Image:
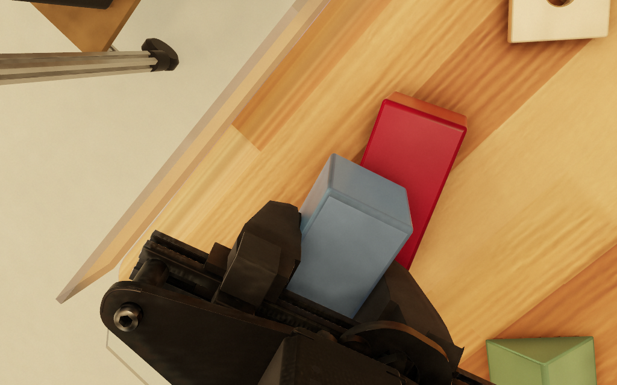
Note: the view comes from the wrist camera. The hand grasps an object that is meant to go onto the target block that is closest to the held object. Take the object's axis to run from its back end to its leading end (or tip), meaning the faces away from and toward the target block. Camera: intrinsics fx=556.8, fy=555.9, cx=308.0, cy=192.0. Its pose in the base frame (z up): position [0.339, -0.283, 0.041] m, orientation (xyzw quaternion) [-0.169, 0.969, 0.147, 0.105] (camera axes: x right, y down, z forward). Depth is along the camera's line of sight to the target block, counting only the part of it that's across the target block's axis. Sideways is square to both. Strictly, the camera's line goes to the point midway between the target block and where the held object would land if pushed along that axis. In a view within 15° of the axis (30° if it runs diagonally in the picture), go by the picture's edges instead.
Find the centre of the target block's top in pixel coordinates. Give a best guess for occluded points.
(393, 196)
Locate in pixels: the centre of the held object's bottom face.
(327, 238)
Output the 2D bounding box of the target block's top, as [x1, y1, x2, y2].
[326, 97, 469, 287]
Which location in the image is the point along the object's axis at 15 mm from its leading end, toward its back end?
(325, 262)
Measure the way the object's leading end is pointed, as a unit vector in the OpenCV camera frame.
[0.09, -0.45, 0.89]
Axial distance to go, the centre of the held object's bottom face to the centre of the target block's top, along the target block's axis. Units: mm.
8.8 mm
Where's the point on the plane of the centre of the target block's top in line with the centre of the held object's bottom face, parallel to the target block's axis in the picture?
(333, 230)
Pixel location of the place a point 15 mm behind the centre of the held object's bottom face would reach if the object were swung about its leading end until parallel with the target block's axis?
(317, 253)
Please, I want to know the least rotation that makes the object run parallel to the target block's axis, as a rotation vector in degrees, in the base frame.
[8, 13, 0]
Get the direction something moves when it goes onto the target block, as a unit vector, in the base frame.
[0.00, 0.00, -1.00]
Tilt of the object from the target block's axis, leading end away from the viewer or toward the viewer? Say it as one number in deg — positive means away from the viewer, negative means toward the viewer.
-6
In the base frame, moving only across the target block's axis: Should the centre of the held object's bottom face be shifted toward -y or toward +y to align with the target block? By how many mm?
-y, 19.8 mm
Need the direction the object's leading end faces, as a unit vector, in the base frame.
[0.22, -0.14, -0.97]
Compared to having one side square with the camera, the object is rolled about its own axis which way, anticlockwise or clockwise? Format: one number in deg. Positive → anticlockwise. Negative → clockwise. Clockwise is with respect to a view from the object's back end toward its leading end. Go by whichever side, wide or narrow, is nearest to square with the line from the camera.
-22
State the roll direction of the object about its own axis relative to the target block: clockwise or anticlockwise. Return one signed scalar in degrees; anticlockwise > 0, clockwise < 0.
-11
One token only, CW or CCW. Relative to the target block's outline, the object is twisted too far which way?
CW
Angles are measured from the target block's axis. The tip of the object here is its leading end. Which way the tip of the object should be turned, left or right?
It should be turned to the right.
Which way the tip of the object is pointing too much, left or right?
It points too much to the left.
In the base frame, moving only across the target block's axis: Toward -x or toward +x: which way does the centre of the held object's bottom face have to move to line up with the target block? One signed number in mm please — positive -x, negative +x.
15.4
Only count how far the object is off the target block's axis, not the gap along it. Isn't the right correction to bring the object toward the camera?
Yes
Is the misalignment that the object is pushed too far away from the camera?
Yes
